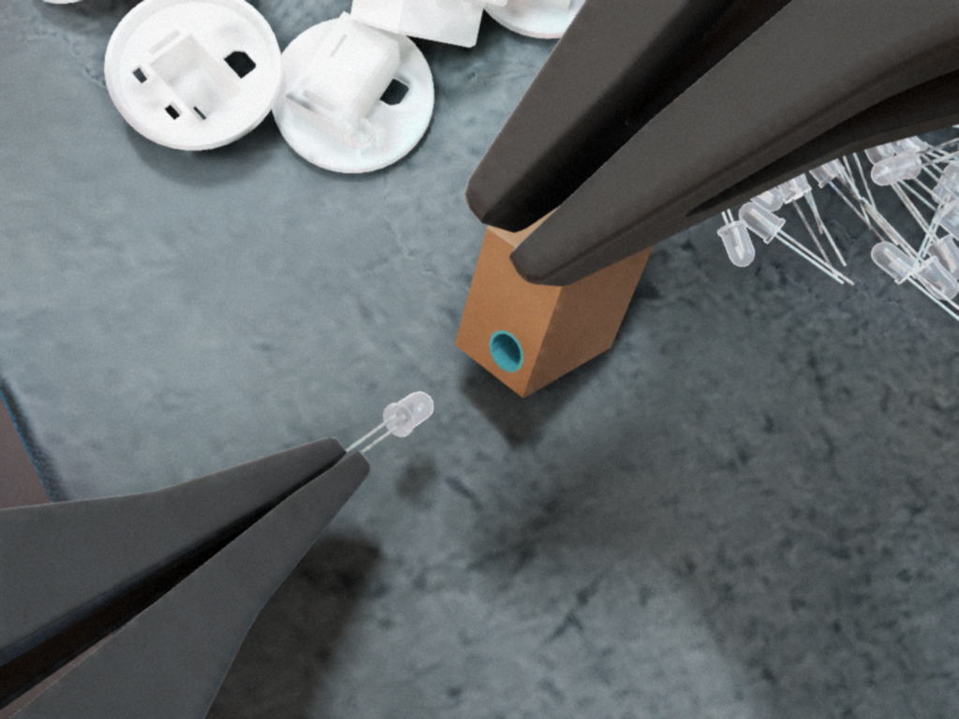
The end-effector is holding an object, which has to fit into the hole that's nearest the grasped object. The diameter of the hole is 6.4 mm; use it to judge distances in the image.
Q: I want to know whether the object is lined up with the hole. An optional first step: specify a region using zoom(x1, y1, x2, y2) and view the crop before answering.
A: zoom(230, 180, 580, 530)
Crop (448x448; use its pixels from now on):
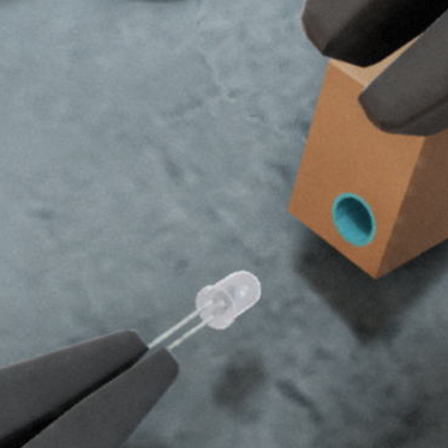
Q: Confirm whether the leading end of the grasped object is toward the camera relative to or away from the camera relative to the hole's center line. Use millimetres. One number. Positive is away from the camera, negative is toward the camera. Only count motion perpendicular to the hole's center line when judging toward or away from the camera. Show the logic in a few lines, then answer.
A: Leading end at (252, 282), hole at (353, 219)
Gap along the axis ≈ 12.4 mm
Pushed straight in, it lands at (315, 250)
Its miss has a component of 48.0 px away from the camera
Scale that way ≈ 5.0 px/mm
Offset = 48.0 / 5.0 = 9.6 mm
Answer: 9.6
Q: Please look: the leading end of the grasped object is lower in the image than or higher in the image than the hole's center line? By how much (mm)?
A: 1.3 mm lower
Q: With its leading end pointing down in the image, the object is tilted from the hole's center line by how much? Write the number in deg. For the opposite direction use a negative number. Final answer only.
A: -4
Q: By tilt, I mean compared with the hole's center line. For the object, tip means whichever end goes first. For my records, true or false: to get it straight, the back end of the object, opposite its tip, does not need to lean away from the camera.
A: False
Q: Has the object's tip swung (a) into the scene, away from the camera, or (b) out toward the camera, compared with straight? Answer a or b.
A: a
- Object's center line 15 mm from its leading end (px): (181, 330)
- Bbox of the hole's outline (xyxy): [335, 197, 372, 241]
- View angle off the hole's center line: 46 degrees
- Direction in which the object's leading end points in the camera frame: [0.53, -0.35, 0.78]
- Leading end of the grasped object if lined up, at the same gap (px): (289, 252)
